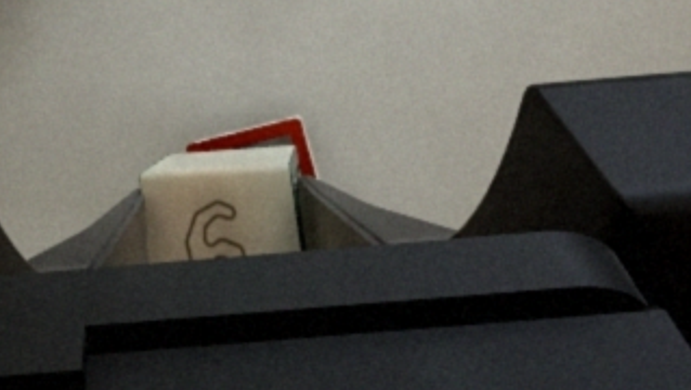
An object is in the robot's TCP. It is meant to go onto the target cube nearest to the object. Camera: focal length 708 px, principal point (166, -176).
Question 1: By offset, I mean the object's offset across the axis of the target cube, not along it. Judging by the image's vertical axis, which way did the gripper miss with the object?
Down
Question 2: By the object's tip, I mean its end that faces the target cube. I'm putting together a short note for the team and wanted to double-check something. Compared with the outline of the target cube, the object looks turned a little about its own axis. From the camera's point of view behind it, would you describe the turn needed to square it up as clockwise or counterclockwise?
Counterclockwise
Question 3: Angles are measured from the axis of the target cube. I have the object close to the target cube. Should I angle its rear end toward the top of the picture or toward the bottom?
Top
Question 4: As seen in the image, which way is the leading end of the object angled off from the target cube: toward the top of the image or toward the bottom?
top
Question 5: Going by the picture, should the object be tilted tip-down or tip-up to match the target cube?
tip-down
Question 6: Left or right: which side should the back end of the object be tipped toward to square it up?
Right
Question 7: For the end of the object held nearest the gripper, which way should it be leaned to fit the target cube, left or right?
right
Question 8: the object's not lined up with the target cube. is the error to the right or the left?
to the left
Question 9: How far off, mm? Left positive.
4 mm
